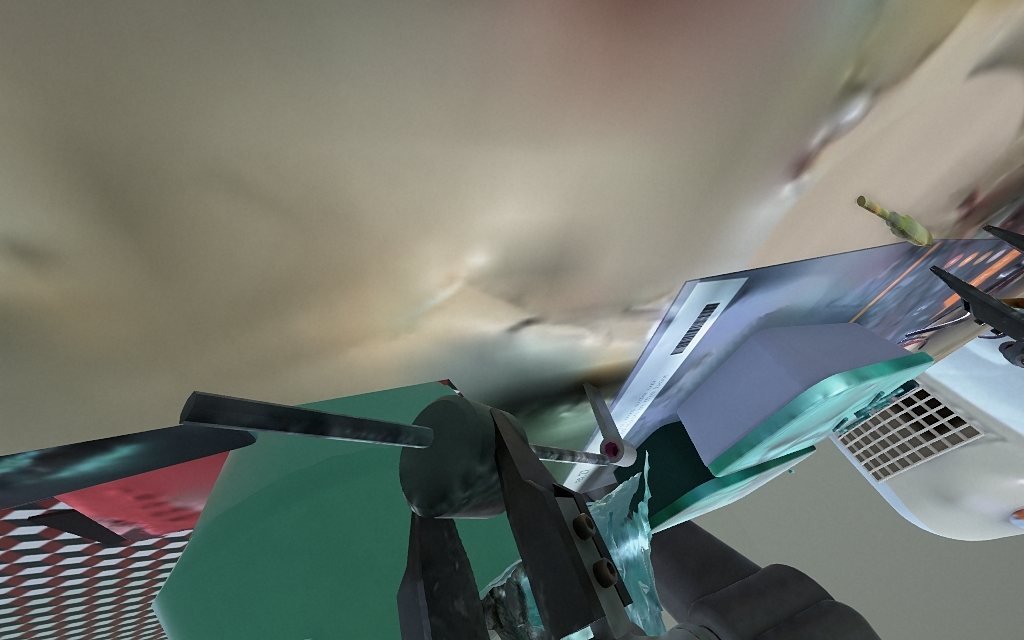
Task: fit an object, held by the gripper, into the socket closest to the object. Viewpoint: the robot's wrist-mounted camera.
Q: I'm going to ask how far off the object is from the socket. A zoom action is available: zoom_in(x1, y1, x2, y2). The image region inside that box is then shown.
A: zoom_in(570, 410, 670, 510)
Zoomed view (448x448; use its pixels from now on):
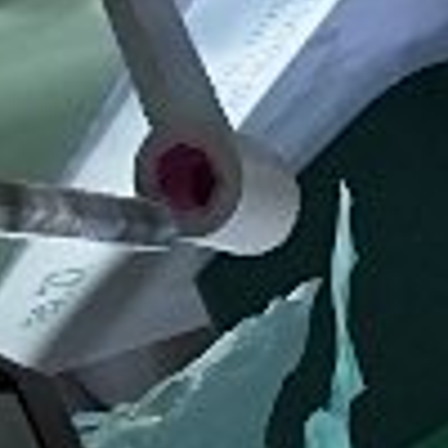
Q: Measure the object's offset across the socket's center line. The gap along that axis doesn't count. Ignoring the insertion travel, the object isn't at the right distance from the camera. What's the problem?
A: It's too close to the camera.
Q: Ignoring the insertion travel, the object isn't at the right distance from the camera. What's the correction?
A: Move it farther from the camera.
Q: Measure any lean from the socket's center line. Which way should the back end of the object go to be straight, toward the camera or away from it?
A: Toward the camera, by 2°.
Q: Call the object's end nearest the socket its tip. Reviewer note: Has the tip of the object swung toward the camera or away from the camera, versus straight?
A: The tip has swung 2° toward the camera.
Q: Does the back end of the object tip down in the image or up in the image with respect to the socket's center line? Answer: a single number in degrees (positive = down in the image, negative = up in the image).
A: 0
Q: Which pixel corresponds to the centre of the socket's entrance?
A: (186, 177)
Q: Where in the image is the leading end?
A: (155, 226)
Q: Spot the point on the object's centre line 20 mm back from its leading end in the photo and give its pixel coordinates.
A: (85, 208)
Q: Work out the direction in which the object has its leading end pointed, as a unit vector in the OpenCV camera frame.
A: [0.61, 0.38, 0.69]
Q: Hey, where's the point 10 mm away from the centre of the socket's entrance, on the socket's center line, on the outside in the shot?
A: (157, 167)
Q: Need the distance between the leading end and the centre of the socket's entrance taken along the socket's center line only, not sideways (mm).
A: 12
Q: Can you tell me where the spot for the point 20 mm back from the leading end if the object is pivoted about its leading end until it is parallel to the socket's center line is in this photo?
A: (89, 210)
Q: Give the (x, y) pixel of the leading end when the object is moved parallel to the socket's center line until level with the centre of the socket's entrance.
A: (191, 236)
